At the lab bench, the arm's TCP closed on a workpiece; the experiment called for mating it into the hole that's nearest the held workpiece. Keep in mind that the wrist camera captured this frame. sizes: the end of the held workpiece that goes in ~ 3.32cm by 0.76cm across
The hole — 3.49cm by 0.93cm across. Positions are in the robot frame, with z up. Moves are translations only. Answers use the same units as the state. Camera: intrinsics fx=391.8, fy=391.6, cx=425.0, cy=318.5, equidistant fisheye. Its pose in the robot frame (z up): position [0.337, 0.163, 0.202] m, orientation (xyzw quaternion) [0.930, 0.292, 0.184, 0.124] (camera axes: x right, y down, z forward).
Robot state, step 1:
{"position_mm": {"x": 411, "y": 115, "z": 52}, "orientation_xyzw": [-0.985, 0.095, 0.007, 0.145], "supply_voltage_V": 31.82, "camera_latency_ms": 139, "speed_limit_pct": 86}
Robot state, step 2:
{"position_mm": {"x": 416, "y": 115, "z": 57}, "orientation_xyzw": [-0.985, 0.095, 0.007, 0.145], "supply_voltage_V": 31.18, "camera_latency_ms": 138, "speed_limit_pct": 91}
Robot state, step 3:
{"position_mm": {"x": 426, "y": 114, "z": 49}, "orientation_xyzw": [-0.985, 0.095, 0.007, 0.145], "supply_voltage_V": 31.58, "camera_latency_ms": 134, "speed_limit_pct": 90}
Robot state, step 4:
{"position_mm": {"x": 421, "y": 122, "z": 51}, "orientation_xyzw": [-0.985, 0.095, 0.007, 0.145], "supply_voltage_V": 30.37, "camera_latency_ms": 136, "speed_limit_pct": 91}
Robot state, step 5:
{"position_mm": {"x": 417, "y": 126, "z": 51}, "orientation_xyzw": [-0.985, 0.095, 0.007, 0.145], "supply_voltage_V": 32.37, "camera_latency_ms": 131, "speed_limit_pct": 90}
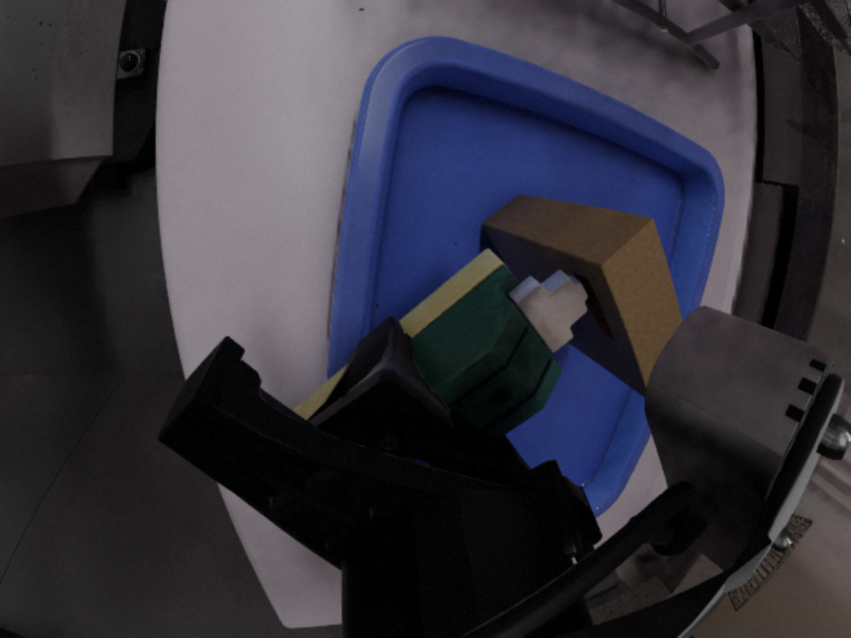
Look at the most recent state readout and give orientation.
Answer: [-0.985, 0.095, 0.007, 0.145]
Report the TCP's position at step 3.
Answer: {"x": 426, "y": 114, "z": 49}
